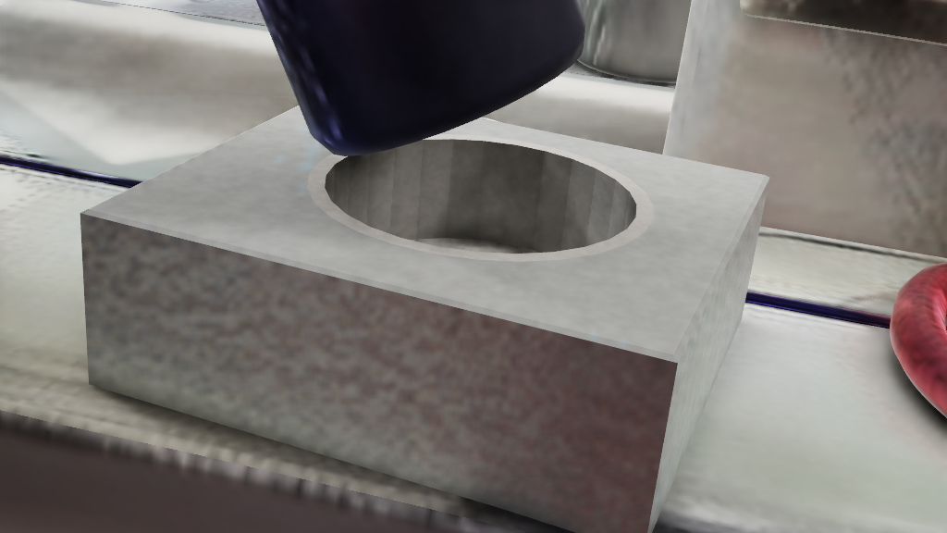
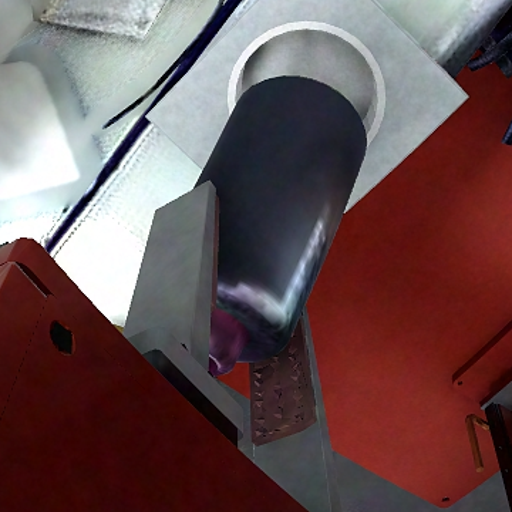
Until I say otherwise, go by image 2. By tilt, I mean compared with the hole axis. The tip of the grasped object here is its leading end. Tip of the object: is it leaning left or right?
Right.
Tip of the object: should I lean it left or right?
Left.
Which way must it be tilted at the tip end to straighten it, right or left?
left
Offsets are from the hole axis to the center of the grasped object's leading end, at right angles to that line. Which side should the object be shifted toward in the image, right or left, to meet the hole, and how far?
Right, 0.9 mm
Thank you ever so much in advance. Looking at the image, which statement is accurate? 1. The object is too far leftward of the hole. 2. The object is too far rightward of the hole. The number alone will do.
1
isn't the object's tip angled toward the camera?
yes
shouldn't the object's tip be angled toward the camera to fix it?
no
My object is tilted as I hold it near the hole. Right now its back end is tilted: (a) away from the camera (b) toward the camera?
a
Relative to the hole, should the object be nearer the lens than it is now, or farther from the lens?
Nearer
